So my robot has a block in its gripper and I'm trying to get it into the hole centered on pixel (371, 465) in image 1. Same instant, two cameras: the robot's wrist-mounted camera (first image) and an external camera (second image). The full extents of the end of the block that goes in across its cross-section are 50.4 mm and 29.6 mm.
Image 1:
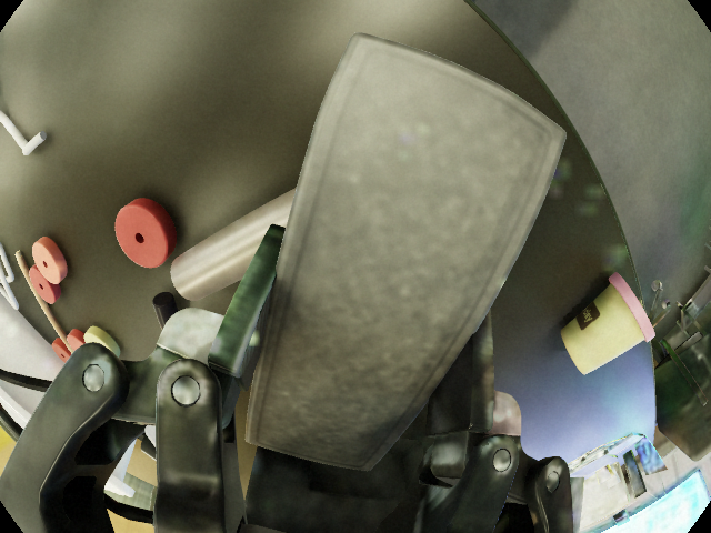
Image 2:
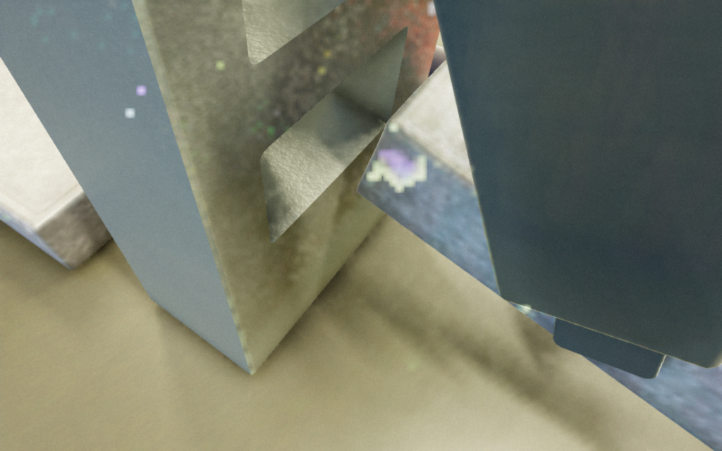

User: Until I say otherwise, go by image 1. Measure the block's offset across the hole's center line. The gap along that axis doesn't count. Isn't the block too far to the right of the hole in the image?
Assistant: No
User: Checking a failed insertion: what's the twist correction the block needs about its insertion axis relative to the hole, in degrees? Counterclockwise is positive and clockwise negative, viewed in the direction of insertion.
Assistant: 2°
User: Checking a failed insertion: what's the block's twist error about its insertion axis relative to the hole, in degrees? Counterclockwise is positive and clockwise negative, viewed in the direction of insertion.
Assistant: -2°
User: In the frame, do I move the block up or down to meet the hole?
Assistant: down
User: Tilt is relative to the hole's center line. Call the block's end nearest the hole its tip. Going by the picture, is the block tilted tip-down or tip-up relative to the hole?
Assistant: tip-down
